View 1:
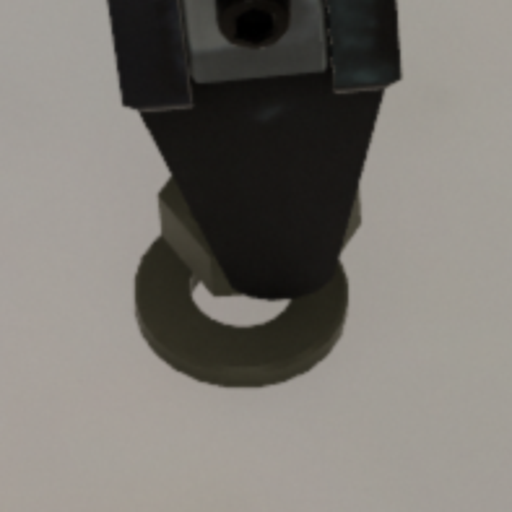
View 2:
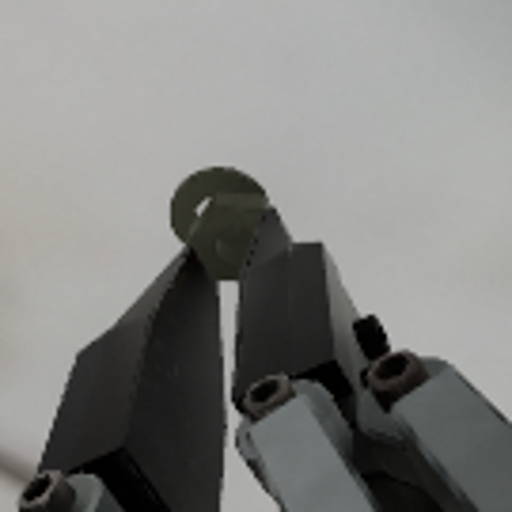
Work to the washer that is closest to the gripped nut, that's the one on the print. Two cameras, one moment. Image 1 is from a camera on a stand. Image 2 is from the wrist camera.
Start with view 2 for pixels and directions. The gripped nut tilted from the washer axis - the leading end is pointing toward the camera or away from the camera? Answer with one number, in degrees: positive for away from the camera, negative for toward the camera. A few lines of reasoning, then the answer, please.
If it were straight, the gripped nut would be seen about 33° from end-on
It's seen about 28° from end-on
Its tail end leans 33 - 28 = 5° toward the camera, so its leading end points away from the camera
Answer: 5
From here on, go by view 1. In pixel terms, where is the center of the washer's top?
(241, 286)
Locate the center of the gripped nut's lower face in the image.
(262, 236)
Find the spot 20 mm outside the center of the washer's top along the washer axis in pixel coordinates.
(248, 121)
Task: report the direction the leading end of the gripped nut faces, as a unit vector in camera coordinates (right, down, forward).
[0.05, 0.65, 0.76]
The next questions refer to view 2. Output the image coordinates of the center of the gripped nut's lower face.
(237, 228)
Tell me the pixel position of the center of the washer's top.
(219, 217)
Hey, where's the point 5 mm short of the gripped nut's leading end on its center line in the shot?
(236, 243)
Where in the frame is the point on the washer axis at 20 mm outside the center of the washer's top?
(213, 288)
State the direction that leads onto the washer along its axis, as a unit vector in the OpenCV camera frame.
[-0.02, -0.46, 0.89]
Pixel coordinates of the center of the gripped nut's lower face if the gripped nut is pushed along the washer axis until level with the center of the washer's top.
(238, 219)
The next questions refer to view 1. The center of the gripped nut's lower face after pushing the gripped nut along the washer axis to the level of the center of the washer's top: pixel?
(260, 260)
